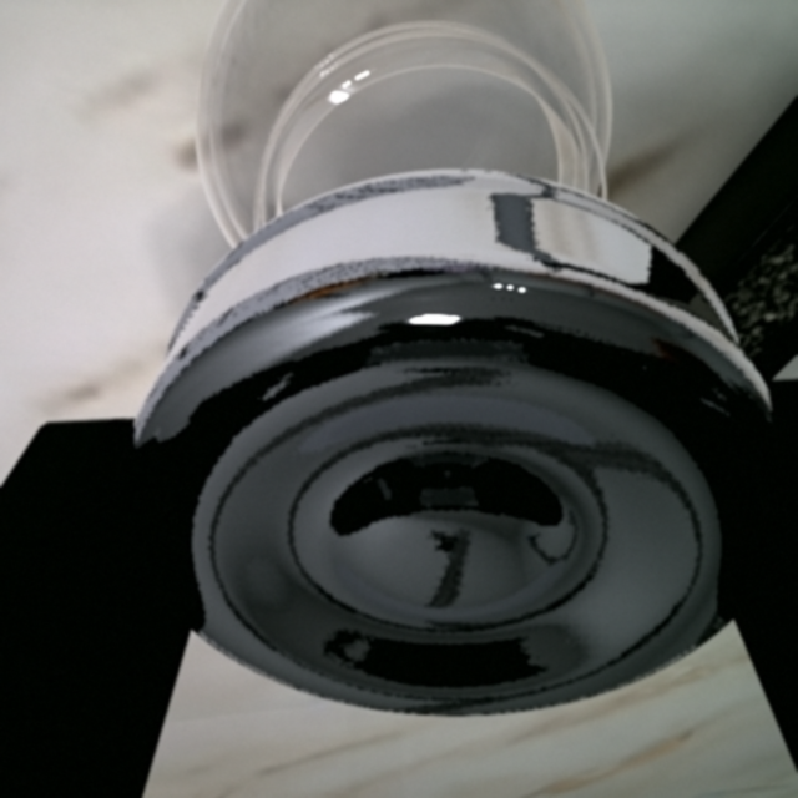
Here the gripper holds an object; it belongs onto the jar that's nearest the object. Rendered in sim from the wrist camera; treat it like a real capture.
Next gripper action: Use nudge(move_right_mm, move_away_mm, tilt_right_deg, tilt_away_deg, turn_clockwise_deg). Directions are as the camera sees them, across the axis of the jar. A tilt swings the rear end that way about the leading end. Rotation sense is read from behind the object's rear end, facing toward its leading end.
nudge(5.1, -3.7, 7, 1, 0)
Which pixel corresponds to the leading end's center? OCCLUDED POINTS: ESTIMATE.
(445, 445)
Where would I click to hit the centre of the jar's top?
(436, 242)
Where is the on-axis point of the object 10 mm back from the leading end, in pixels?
(447, 527)
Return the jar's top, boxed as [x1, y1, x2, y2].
[255, 42, 607, 386]
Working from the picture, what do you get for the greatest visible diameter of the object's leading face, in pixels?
577
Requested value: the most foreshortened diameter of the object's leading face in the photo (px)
439
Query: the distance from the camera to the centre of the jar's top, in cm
9.0 cm
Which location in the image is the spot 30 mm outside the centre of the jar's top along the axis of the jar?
(478, 366)
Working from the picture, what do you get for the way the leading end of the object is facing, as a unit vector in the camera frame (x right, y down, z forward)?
[0.04, -0.62, 0.78]
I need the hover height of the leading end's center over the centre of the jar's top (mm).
36
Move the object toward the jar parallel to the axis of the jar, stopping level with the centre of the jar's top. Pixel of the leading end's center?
(406, 276)
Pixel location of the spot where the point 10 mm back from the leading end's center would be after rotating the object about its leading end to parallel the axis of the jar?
(463, 524)
